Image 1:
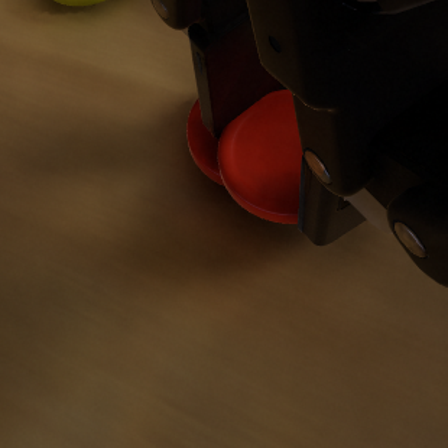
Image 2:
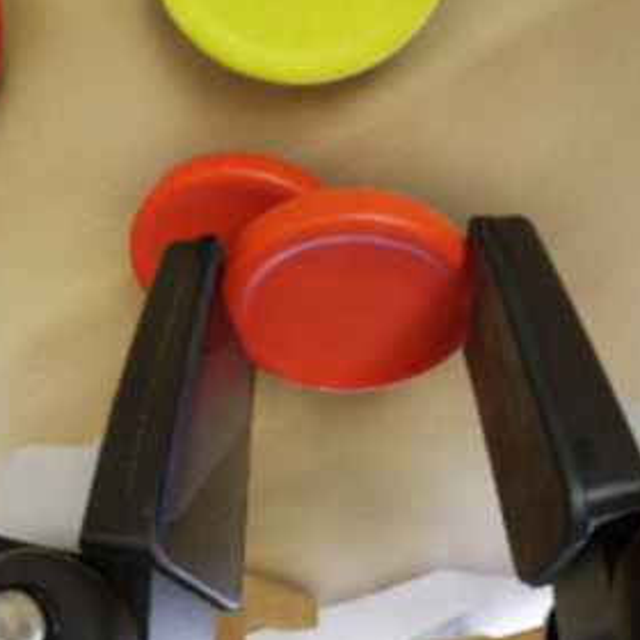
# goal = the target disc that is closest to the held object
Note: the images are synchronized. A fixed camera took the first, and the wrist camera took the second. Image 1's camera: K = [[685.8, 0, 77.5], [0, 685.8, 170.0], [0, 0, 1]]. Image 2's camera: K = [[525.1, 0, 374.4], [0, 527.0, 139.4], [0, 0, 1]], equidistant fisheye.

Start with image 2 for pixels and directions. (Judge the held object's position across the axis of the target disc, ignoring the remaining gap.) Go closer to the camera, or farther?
Farther.

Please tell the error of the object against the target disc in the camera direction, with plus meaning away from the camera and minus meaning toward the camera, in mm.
-2 mm

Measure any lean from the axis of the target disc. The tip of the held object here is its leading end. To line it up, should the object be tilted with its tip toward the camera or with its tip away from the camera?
Tilt it 3° with its tip away from the camera.

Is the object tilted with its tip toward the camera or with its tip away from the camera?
It's tilted 3° with its tip toward the camera.

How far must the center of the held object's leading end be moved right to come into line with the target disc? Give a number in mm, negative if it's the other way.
-14

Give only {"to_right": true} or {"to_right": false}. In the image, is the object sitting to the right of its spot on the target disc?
{"to_right": true}
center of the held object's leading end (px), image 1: [290, 160]
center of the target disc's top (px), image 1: [252, 123]
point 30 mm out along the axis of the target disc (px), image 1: [252, 45]
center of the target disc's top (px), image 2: [240, 274]
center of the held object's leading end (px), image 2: [350, 288]
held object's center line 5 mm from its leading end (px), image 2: [351, 317]
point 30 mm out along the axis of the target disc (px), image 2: [203, 479]
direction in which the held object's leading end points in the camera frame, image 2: [-0.07, -0.49, 0.87]
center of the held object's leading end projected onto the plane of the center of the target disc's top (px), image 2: [349, 272]
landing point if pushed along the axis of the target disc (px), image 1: [290, 166]
